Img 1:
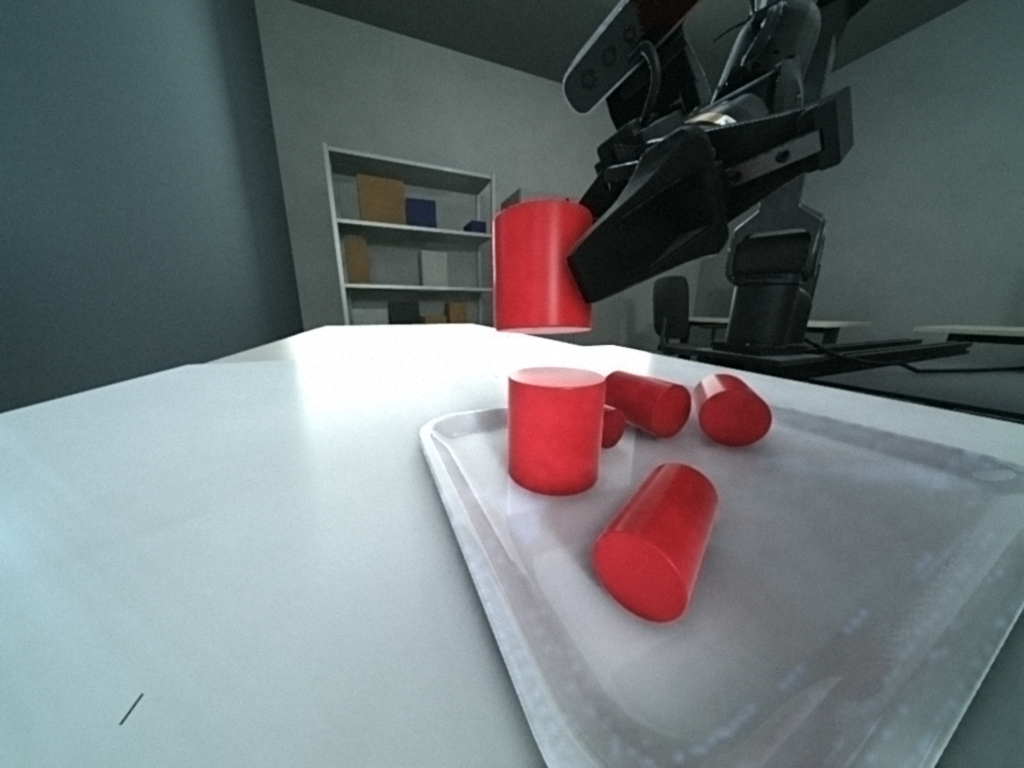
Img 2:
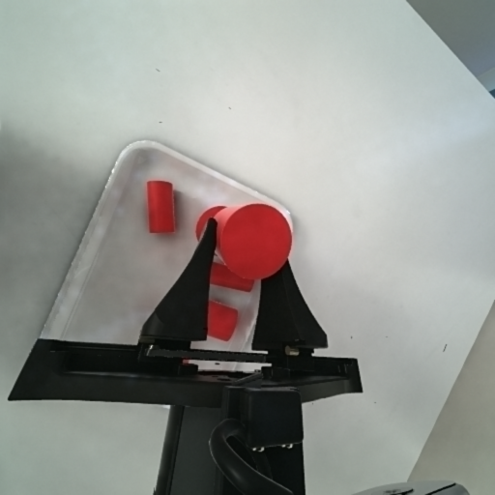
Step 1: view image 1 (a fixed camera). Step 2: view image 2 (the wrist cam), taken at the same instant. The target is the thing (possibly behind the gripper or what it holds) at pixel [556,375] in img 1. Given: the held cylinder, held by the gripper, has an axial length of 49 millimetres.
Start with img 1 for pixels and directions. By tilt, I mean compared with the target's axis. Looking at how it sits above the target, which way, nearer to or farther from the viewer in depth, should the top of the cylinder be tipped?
Toward the viewer
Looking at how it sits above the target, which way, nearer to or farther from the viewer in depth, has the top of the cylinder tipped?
Away from the viewer
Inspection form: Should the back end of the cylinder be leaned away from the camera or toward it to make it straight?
The back end should be leaned 8.0° toward the camera.
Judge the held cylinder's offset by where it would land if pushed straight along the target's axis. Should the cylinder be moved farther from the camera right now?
No
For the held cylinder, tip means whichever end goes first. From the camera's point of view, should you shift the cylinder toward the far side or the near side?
The near side
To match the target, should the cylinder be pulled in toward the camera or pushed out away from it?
Pulled in
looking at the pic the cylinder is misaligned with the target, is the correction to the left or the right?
to the right
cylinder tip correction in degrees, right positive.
-2.3
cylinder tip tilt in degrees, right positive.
2.3
